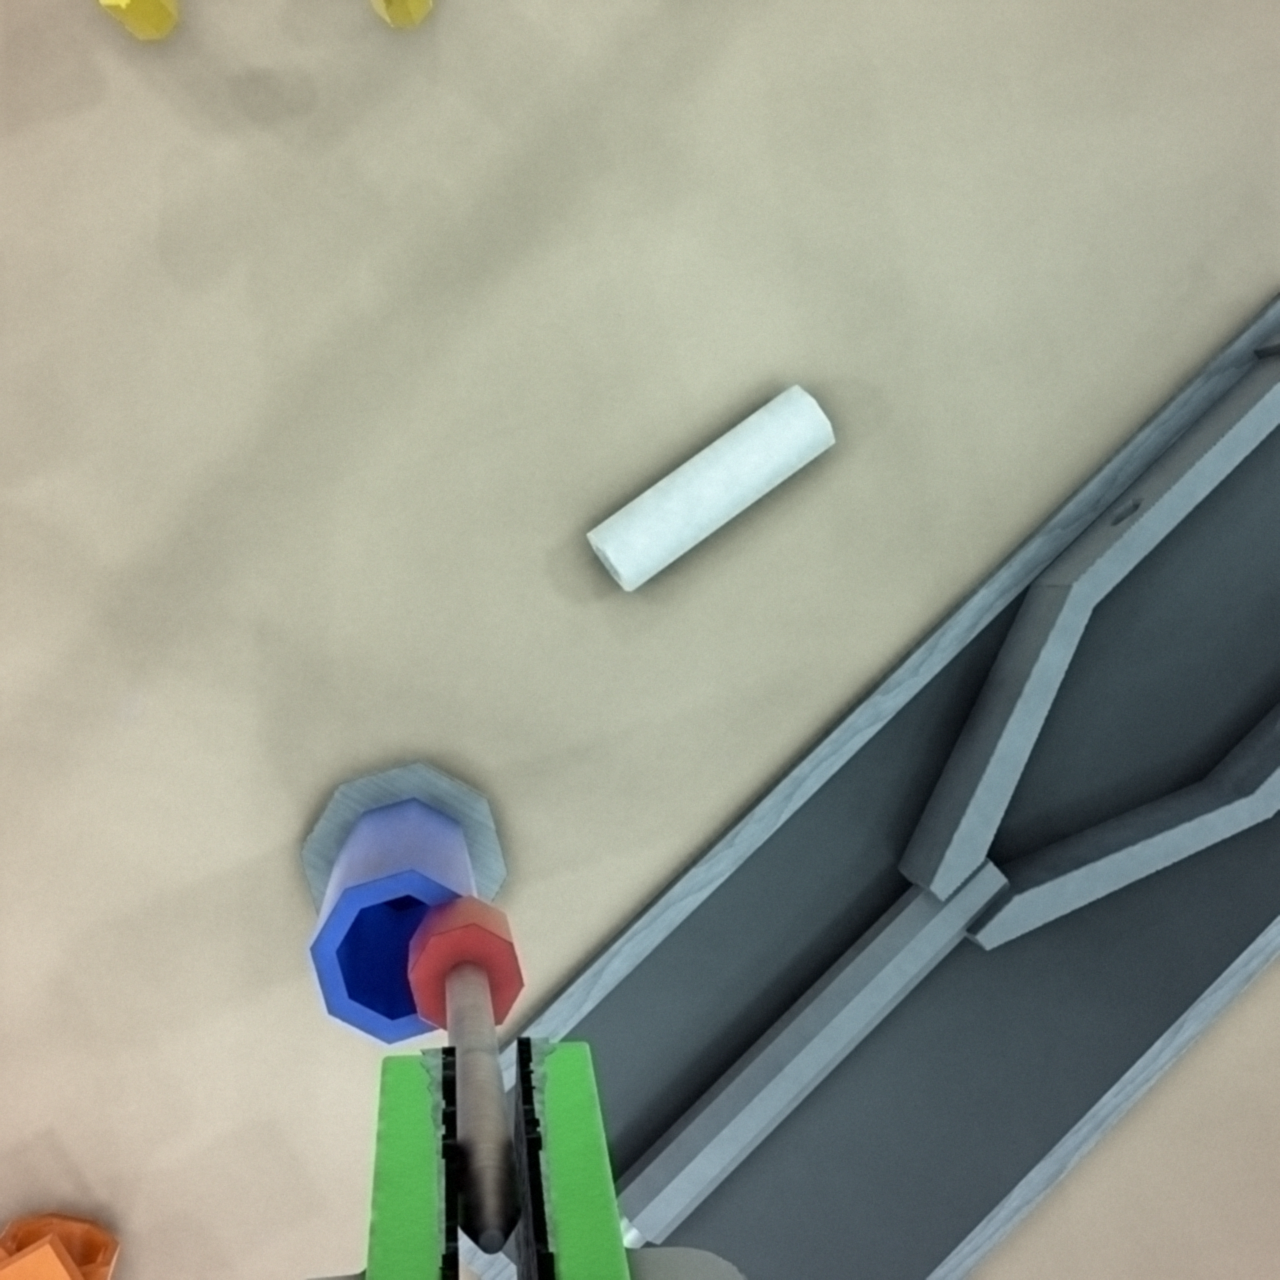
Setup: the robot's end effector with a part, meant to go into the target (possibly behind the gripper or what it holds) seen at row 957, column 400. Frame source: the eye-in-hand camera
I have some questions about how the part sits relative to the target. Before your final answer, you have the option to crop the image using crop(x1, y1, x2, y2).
crop(300, 790, 710, 1200)
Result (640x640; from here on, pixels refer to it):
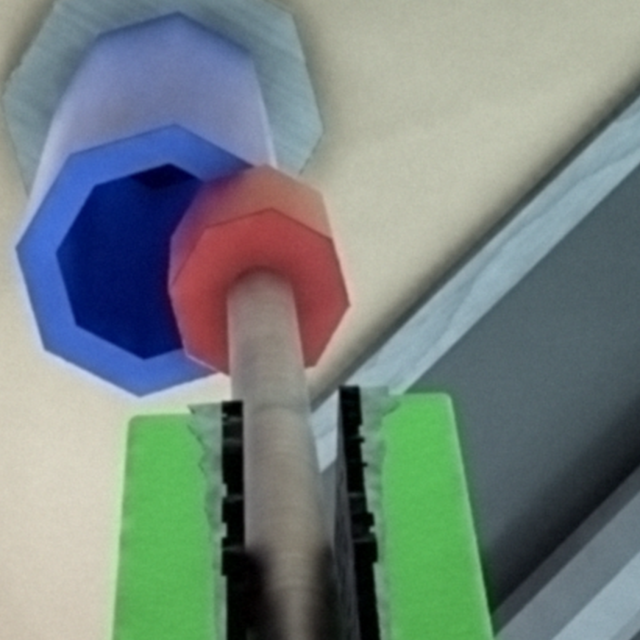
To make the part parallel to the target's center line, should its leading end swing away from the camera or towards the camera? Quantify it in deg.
towards, 1 degree
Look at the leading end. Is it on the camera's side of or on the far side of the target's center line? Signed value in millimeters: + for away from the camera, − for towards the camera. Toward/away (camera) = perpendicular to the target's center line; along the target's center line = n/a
-1.2
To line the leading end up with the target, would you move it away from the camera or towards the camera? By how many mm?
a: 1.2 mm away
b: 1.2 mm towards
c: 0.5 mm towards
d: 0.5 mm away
a
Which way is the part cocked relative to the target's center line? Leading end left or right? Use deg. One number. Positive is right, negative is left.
0
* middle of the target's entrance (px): (157, 261)
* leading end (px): (255, 245)
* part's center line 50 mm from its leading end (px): (269, 389)
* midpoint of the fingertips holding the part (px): (288, 550)
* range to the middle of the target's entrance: 24.8 cm
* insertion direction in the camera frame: [-0.17, -0.05, 0.98]
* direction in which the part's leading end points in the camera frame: [-0.16, -0.04, 0.99]
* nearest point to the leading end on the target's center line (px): (157, 262)
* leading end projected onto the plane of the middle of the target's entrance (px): (255, 244)
